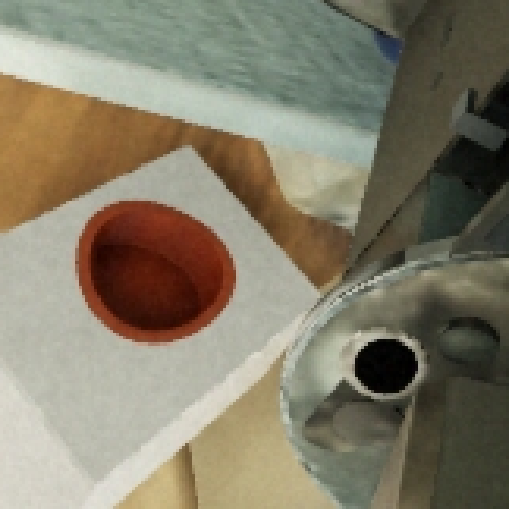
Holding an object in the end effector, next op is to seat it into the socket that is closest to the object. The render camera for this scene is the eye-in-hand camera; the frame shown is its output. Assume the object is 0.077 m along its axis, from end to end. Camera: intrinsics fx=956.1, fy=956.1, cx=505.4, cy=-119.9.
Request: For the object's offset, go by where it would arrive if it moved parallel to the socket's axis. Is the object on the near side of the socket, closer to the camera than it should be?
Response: Yes
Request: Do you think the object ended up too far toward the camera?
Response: Yes
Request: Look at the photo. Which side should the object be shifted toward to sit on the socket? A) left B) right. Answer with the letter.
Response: A
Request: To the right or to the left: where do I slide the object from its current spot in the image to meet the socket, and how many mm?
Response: To the left, 15 mm
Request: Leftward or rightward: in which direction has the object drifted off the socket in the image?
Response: Rightward
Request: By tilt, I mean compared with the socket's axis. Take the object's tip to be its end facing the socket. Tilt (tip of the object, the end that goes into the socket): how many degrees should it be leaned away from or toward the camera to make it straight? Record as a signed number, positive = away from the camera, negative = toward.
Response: 7°
